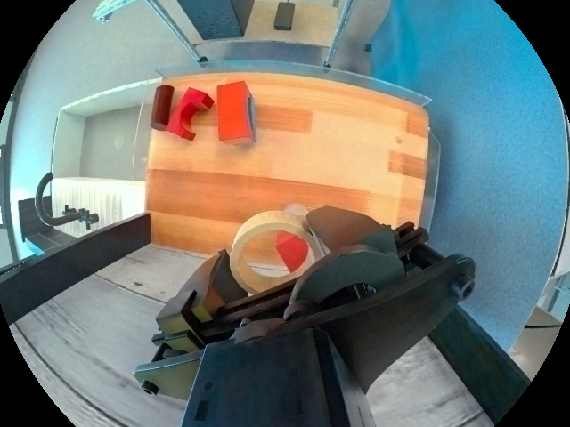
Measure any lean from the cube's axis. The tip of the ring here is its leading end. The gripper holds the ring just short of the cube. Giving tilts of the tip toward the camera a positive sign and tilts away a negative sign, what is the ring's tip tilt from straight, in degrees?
+10°
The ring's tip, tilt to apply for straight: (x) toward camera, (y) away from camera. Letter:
y
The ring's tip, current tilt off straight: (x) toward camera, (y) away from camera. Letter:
x
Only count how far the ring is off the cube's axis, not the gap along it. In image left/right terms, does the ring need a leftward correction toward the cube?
No
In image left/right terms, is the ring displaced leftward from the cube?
Yes
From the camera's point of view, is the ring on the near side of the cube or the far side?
The near side.
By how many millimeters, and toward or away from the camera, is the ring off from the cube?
16.3 mm toward the camera.
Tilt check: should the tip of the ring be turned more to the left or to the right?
right
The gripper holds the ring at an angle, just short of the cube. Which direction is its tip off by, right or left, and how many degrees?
Left, 4 degrees
